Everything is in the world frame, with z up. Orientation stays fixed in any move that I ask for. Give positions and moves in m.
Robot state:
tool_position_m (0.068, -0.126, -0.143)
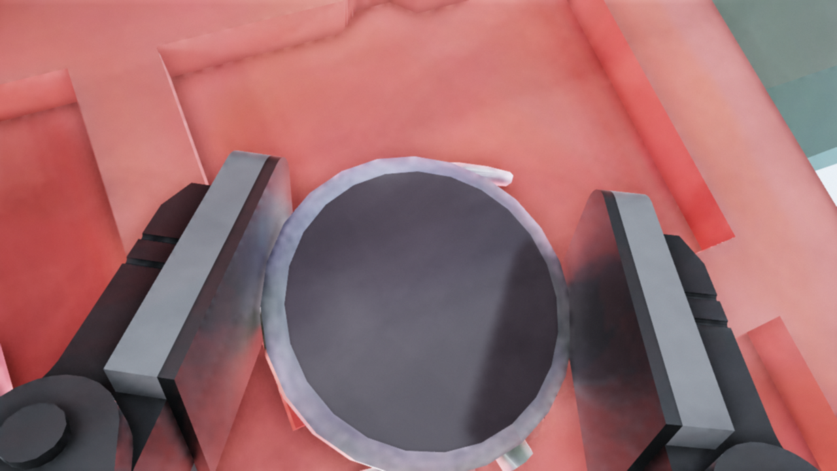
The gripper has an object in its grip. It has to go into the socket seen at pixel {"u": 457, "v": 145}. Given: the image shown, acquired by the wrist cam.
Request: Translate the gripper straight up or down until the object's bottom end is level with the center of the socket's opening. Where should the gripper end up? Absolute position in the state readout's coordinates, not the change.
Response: (0.068, -0.126, -0.151)
